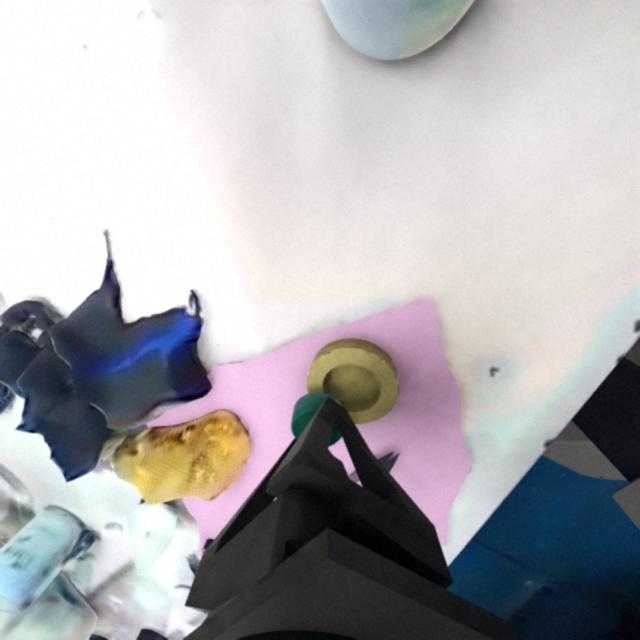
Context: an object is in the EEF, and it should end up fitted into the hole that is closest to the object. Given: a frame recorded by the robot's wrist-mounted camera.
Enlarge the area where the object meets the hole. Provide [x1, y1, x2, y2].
[240, 290, 430, 480]
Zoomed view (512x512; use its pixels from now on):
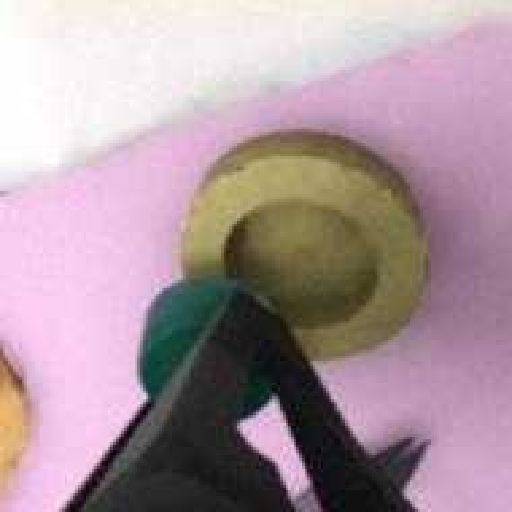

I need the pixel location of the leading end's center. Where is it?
(211,330)

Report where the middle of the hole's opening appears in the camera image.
(299,266)

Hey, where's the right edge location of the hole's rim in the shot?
(378,283)

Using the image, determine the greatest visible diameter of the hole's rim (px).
159

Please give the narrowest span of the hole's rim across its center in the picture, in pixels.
128

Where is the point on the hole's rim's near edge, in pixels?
(313,201)

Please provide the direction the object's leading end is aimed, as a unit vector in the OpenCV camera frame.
[0.03, -0.41, 0.91]

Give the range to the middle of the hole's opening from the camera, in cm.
18.0 cm

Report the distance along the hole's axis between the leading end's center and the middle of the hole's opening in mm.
5 mm

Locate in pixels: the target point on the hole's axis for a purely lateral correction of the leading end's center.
(298,279)

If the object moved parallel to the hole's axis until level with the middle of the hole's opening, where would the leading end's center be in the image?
(214,317)

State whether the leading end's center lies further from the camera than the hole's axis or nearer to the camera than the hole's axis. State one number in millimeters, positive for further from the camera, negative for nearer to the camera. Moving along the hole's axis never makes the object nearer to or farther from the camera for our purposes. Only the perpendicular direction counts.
21

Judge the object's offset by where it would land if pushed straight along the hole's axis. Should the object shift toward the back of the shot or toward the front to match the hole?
Toward the front

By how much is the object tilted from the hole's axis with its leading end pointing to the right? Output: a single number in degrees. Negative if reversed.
-8
